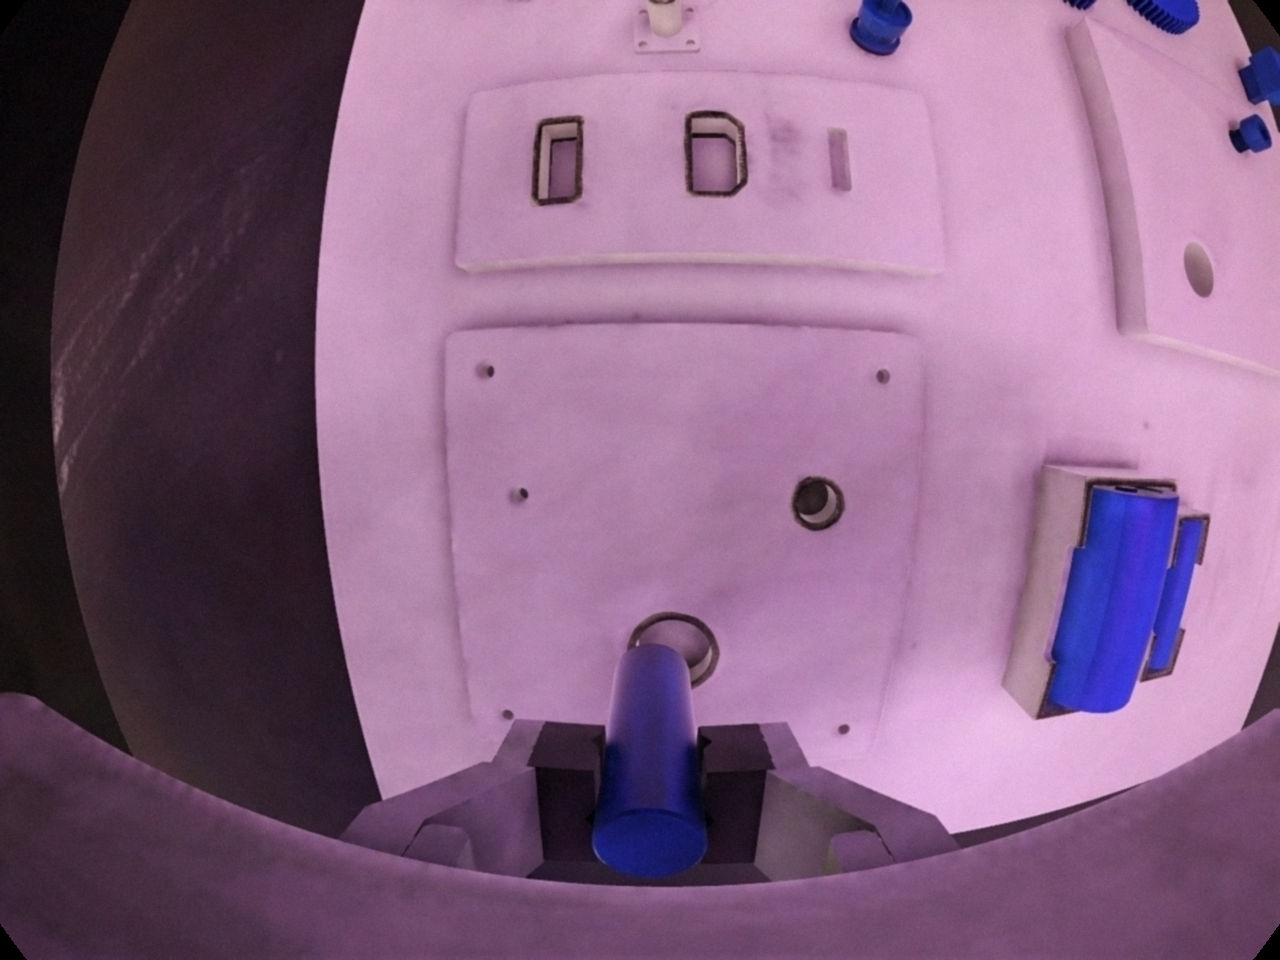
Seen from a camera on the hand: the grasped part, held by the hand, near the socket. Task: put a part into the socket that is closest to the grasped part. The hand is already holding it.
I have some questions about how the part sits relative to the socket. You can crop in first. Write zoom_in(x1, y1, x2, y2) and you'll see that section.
zoom_in(460, 510, 800, 850)
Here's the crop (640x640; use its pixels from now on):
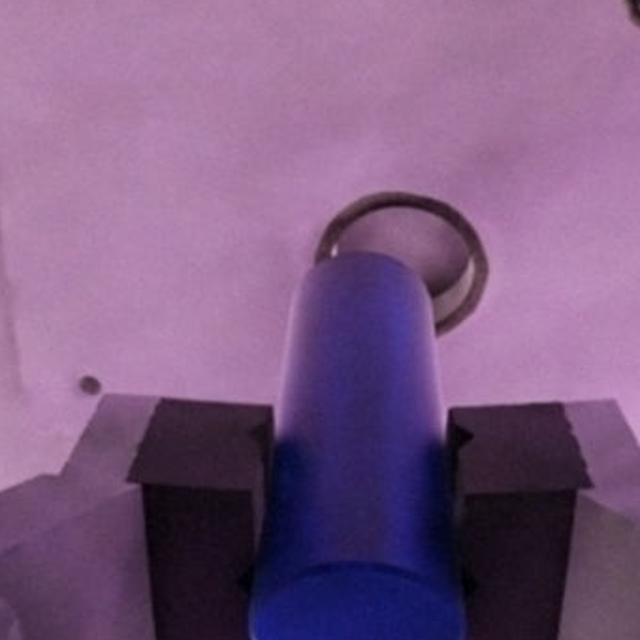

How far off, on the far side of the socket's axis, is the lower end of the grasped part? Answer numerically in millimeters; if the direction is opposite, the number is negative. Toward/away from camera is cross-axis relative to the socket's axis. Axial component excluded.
-2.3

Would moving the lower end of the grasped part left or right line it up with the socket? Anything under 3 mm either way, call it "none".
right

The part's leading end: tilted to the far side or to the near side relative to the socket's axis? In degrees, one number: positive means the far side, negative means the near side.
-1

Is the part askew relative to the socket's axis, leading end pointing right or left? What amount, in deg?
left, 4°

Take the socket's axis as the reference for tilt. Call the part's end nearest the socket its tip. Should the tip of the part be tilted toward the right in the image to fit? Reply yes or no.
yes
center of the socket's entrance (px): x=401, y=272
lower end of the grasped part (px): x=361, y=309
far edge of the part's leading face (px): x=353, y=366
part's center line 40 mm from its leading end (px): x=356, y=554
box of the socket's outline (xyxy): [329, 206, 473, 332]
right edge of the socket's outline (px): x=473, y=280
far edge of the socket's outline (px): x=392, y=332
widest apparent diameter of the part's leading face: 140 px
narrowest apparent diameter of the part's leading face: 116 px
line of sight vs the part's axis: 31°
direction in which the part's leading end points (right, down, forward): [0.03, -0.18, 0.98]
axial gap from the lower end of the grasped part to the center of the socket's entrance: 15.0 mm
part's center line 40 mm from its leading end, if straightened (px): x=318, y=545
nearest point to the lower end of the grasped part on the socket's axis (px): x=394, y=331
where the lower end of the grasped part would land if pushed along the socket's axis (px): x=371, y=252
